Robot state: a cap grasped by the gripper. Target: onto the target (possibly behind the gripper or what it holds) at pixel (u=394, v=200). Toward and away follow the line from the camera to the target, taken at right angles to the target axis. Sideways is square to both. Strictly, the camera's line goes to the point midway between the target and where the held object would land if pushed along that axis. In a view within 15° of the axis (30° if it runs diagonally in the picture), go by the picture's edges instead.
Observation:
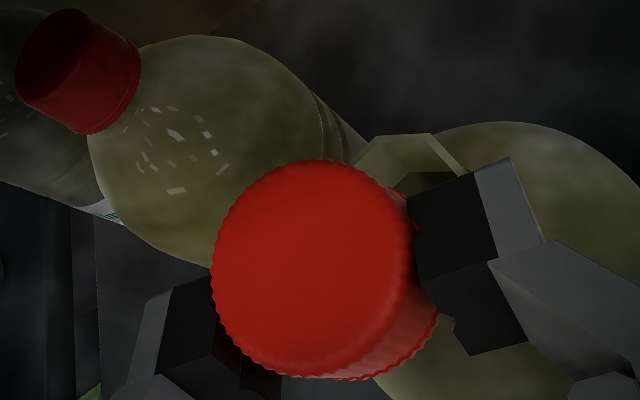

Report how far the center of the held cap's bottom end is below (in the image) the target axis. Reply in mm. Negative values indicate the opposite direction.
14.3
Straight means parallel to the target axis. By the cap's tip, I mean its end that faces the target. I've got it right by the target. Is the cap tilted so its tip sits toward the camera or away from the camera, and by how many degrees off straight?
Tip away from the camera, 7°
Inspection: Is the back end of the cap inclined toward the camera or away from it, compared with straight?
The back end is inclined 7° toward the camera.
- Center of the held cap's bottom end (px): [351, 278]
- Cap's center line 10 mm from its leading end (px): [326, 270]
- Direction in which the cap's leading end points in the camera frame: [0.41, 0.23, 0.88]
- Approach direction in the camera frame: [0.49, 0.30, 0.82]
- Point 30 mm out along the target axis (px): [300, 128]
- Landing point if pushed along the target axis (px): [361, 282]
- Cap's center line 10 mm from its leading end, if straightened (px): [320, 264]
